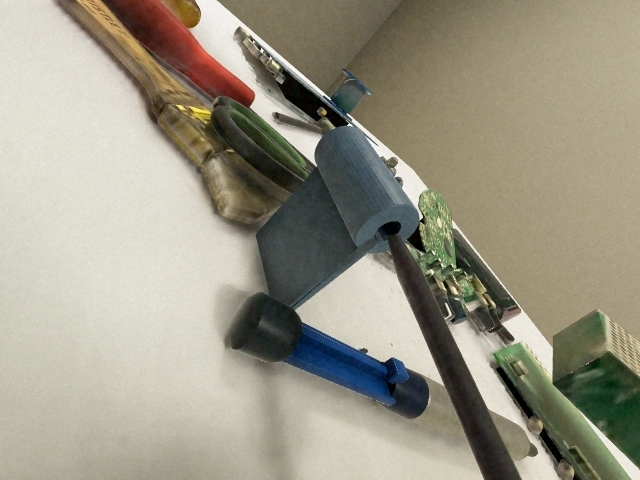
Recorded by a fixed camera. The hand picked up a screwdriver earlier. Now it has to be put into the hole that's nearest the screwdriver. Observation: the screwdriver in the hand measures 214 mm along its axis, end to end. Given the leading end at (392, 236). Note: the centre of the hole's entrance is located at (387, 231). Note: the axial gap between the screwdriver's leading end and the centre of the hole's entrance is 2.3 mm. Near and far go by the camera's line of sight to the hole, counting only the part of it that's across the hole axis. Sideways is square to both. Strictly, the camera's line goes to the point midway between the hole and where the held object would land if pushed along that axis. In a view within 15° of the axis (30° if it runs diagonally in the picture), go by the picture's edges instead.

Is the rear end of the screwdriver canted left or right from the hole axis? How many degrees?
7 degrees left
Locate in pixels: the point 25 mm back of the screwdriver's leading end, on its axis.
(427, 320)
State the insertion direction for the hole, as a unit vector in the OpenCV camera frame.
[-0.30, -0.74, 0.60]
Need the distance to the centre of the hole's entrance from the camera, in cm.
9.1 cm
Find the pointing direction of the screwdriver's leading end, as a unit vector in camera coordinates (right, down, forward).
[-0.18, -0.78, 0.60]
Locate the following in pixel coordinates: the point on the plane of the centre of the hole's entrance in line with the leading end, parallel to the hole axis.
(389, 230)
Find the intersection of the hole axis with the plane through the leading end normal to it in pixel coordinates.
(391, 237)
